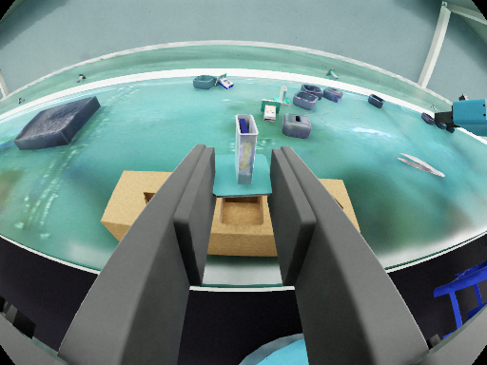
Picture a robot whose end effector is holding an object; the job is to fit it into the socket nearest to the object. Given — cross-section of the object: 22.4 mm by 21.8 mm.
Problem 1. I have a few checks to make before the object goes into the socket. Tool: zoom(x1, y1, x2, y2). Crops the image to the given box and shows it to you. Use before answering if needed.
zoom(100, 90, 330, 320)
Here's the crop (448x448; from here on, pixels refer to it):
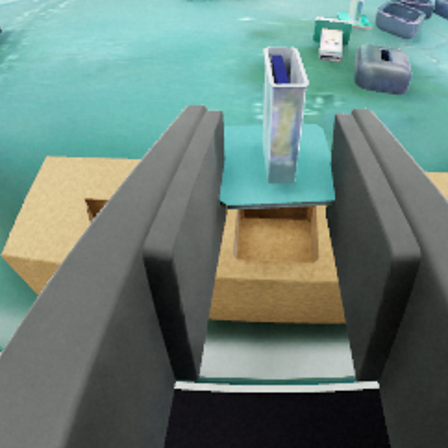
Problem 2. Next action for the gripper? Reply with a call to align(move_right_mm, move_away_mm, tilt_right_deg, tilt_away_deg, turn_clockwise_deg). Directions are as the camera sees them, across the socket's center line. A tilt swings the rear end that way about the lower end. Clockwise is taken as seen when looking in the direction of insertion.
align(1.1, 10.3, 0, -4, 7)
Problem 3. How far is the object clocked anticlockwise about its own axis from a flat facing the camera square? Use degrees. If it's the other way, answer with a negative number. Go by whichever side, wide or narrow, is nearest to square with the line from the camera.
8
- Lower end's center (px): (275, 168)
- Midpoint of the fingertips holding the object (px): (277, 164)
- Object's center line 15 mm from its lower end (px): (280, 105)
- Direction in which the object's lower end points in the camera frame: [-0.05, 0.71, 0.70]
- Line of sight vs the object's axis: 47°
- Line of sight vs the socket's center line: 35°
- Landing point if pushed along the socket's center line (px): (270, 256)
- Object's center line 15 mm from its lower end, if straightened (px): (279, 109)
